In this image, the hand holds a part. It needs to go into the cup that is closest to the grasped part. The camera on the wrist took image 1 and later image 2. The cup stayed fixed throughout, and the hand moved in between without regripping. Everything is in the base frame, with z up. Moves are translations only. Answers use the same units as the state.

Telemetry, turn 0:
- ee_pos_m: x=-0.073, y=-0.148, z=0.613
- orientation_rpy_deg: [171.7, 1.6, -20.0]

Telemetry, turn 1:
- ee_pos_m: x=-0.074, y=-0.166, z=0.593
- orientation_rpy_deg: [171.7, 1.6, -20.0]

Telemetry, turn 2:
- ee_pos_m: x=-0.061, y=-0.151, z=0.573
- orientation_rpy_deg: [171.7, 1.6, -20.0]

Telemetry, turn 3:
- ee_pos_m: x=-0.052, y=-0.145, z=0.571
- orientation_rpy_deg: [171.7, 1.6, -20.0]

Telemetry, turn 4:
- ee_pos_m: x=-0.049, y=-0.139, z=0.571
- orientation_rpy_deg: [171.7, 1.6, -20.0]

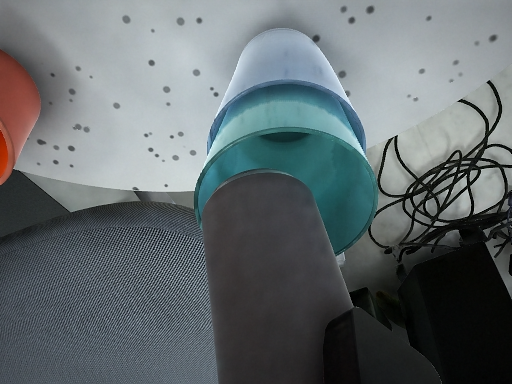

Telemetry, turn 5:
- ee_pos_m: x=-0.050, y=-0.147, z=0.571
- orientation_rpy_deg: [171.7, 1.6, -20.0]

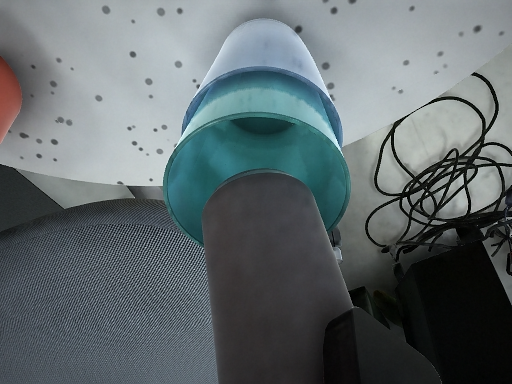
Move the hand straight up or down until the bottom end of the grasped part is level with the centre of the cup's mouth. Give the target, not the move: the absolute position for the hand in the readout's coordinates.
x=-0.050, y=-0.147, z=0.568
